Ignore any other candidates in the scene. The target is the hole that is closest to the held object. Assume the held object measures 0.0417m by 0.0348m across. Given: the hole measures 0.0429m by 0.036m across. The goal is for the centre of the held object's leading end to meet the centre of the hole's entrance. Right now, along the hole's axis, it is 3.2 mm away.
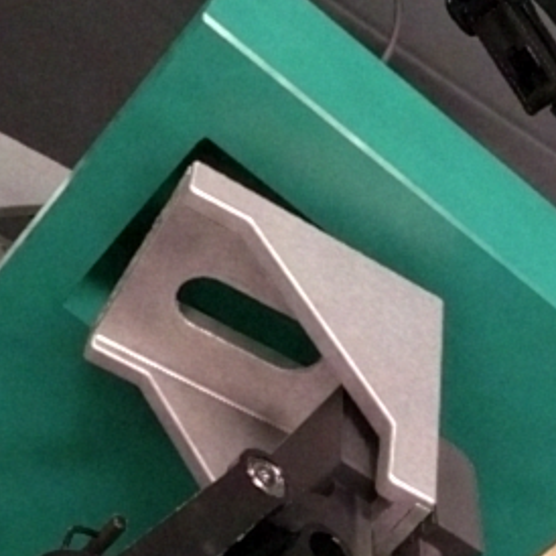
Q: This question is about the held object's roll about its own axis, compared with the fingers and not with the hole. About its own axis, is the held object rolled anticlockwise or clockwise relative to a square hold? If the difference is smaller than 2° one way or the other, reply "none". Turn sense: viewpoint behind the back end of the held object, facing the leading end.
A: Anticlockwise
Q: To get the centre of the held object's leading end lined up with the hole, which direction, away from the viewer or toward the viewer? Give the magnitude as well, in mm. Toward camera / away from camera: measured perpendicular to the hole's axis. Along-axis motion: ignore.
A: Away, 4.0 mm
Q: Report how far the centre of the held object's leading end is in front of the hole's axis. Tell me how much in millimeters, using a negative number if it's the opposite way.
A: 4.0
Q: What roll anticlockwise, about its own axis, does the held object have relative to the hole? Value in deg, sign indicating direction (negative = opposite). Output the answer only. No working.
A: 8
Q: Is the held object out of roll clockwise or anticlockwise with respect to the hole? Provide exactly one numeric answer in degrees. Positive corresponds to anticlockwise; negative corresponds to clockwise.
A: 8
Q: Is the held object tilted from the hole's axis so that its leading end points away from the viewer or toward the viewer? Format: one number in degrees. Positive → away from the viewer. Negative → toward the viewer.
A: -9
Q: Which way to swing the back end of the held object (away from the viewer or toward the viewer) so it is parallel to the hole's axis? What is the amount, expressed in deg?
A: Toward, 9°
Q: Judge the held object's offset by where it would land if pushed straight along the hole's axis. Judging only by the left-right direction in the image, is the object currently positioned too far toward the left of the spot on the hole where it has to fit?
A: No
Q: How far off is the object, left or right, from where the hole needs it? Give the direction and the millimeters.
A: 3.0 mm right
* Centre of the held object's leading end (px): (269, 306)
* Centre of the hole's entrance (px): (245, 312)
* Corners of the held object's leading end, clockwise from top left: (169, 228), (390, 344), (362, 378), (145, 266)
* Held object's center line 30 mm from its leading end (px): (234, 452)
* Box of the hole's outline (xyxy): [60, 133, 437, 468]
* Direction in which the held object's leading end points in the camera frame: [0.12, -0.59, 0.80]
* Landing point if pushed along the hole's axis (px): (272, 295)
